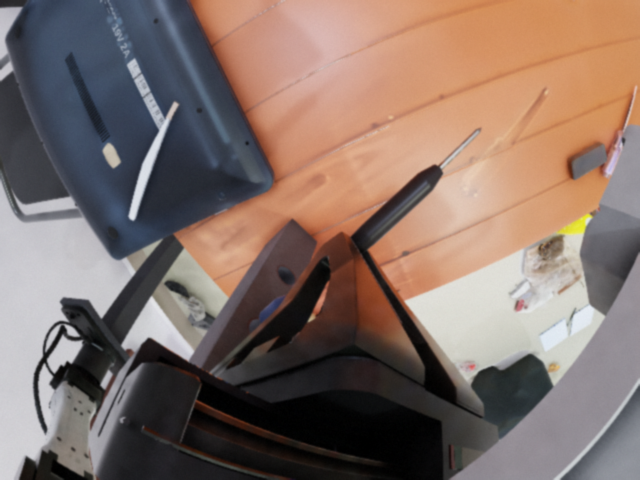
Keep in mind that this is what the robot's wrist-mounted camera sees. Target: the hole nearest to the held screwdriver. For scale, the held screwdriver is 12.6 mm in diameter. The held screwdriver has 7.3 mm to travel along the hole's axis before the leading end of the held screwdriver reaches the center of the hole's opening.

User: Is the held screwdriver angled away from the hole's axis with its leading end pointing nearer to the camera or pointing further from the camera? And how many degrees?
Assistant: 6.6 deg nearer

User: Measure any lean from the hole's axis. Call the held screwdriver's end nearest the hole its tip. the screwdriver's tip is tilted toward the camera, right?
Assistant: yes
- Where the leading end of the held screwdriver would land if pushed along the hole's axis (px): (259, 329)
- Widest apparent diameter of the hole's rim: 29 px
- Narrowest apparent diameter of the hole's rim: 20 px

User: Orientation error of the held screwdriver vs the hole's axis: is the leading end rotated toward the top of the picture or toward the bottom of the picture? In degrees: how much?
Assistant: 3.4 deg down

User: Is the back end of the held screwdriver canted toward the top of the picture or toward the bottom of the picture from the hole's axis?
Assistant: Up
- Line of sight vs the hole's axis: 45.1 deg
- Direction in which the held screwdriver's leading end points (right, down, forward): [-0.69, 0.66, 0.29]
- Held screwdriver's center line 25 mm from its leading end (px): (301, 294)
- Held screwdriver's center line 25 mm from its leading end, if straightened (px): (300, 298)
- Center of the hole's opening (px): (261, 332)
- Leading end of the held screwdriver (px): (267, 323)
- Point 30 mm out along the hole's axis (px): (299, 304)
